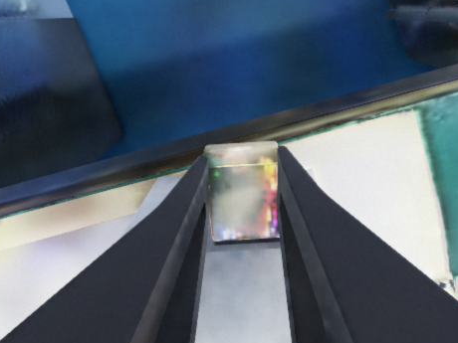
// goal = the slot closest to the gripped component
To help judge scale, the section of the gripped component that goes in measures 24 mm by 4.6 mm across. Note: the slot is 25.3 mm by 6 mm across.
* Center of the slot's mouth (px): [247, 237]
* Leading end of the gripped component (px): [247, 235]
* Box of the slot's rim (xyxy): [210, 229, 284, 245]
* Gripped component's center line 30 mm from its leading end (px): [241, 154]
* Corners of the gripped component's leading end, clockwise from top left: [213, 233], [281, 229], [282, 238], [211, 242]
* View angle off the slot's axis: 53 degrees
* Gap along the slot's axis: 2 mm
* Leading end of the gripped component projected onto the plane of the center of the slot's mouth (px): [247, 241]
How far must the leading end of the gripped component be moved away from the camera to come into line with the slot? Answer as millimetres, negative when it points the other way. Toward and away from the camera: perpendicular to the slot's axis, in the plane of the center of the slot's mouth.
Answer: 2
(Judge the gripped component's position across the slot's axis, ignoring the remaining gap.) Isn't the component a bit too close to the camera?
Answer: Yes
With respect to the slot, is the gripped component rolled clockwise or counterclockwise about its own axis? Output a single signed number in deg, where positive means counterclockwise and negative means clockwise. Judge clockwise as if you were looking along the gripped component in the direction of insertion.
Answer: 1
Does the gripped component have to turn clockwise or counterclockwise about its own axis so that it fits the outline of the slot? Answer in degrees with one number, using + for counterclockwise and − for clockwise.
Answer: -1
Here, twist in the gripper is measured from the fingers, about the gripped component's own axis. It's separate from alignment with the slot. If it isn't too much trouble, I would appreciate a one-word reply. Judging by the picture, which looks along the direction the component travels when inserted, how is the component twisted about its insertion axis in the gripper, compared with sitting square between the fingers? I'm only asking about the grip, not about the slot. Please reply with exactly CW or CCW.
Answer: CW
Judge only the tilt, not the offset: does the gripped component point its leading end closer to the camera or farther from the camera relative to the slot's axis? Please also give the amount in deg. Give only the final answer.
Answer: Farther, 1 degree
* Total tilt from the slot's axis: 1 degree
